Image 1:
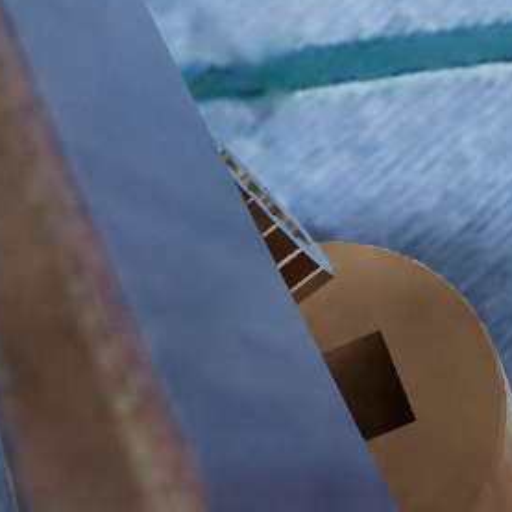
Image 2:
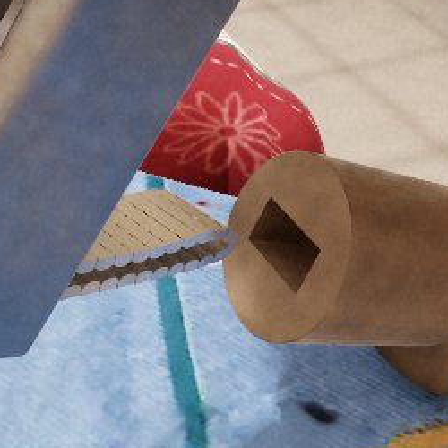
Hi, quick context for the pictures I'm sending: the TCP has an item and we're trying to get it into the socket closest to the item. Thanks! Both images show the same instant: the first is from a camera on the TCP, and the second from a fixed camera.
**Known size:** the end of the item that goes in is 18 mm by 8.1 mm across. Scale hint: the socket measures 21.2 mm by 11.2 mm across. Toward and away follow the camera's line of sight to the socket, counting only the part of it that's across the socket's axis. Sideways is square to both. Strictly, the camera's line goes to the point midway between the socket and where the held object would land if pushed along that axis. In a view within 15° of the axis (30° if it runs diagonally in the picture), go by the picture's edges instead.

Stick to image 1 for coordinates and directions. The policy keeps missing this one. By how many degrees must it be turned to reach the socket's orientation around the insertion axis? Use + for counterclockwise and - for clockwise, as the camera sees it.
-7°
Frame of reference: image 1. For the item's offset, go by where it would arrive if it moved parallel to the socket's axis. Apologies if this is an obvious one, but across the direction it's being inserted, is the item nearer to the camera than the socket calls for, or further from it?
nearer
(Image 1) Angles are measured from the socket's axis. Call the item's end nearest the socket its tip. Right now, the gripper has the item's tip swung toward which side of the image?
Right
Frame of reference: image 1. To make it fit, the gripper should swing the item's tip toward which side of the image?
Left
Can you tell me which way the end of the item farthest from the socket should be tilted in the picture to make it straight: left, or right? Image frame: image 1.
Right
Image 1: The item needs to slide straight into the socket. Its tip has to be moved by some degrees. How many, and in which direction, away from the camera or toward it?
9 degrees, away from the camera.
